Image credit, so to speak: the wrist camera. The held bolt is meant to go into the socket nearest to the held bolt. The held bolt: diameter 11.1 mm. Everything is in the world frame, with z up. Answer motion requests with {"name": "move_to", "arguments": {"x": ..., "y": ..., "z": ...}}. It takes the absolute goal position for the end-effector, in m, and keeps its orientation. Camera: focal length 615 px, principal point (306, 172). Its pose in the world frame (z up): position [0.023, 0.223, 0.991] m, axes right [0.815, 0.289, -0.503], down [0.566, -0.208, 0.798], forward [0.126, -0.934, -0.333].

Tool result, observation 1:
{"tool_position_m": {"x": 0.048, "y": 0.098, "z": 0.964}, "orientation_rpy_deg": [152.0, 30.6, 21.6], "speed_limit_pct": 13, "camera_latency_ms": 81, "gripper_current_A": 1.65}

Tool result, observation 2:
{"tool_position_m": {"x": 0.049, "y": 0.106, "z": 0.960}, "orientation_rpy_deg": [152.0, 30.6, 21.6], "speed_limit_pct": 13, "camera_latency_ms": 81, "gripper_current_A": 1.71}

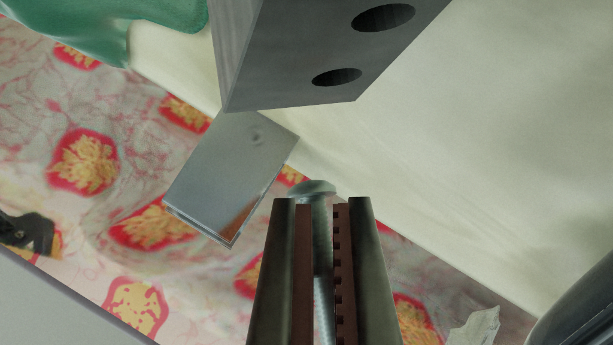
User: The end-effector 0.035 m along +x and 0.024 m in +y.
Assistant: {"name": "move_to", "arguments": {"x": 0.084, "y": 0.130, "z": 0.960}}
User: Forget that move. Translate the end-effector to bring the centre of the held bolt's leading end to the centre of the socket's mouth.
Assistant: {"name": "move_to", "arguments": {"x": 0.042, "y": 0.106, "z": 0.935}}
